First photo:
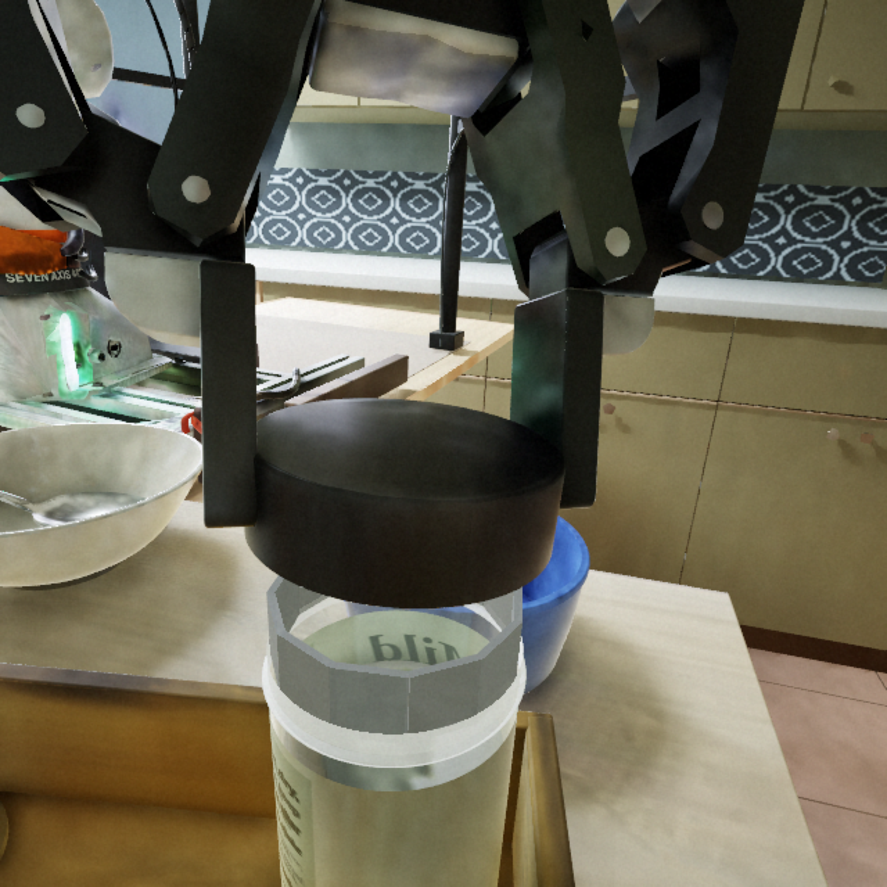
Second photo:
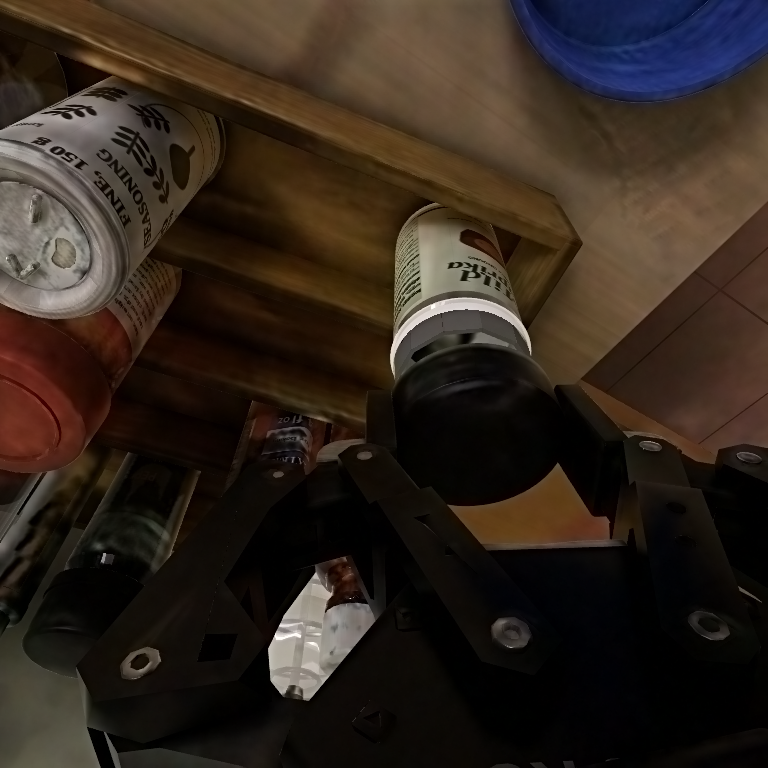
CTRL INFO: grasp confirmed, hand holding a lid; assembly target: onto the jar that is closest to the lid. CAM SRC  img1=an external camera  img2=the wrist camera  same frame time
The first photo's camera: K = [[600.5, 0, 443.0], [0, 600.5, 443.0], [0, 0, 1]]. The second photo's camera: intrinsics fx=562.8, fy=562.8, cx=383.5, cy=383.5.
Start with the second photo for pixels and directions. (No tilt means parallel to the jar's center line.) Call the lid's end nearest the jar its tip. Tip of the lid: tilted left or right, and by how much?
Left by 3°
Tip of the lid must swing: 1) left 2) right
2
